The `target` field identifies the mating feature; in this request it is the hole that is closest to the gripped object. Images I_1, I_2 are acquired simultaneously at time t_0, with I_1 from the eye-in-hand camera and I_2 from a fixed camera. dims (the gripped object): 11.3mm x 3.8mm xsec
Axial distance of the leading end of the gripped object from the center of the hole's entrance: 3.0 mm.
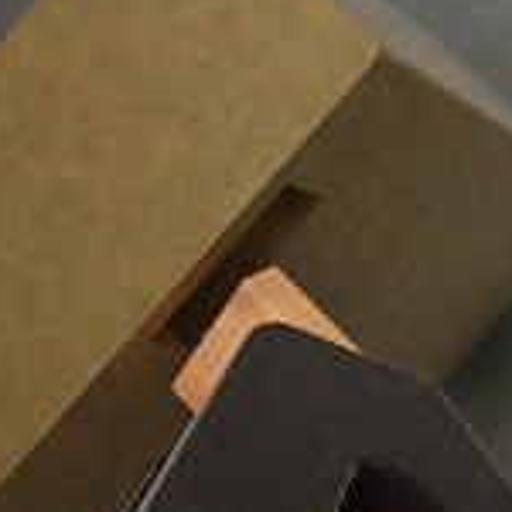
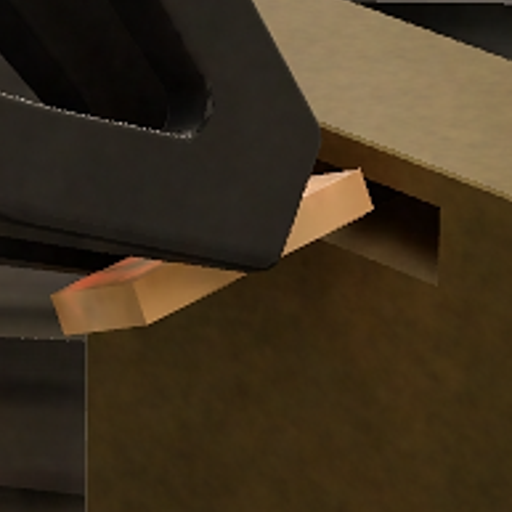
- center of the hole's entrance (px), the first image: (237, 269)
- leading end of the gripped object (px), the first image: (222, 327)
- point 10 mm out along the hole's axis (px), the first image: (330, 362)
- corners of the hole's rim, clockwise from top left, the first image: (287, 183), (323, 198), (188, 350), (148, 341)
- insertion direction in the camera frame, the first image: [-0.68, -0.66, 0.34]
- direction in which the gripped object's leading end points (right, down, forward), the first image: [-0.69, -0.67, 0.28]
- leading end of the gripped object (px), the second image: (324, 195)
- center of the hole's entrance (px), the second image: (374, 221)
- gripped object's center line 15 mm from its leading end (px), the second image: (206, 255)
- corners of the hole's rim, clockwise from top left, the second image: (312, 156), (440, 207), (437, 286), (310, 235)
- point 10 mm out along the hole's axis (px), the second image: (298, 255)
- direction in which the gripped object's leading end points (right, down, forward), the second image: [0.72, -0.34, 0.61]
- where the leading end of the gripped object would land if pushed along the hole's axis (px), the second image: (347, 185)
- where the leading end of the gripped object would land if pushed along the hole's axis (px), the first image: (195, 299)

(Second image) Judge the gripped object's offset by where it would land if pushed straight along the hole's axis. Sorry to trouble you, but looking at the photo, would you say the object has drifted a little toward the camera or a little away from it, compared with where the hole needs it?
away

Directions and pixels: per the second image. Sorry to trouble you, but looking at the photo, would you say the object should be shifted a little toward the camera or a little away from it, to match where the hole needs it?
toward

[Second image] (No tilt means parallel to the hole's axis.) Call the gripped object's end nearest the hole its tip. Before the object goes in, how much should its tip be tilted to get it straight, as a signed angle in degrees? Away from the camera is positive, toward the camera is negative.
+3°

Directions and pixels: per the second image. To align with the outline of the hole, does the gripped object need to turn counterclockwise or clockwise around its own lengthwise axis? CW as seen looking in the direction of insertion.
clockwise

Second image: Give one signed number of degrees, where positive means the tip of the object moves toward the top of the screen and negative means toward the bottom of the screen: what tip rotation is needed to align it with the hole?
-2

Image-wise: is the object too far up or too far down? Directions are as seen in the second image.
Too far up

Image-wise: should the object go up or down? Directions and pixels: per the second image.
Down
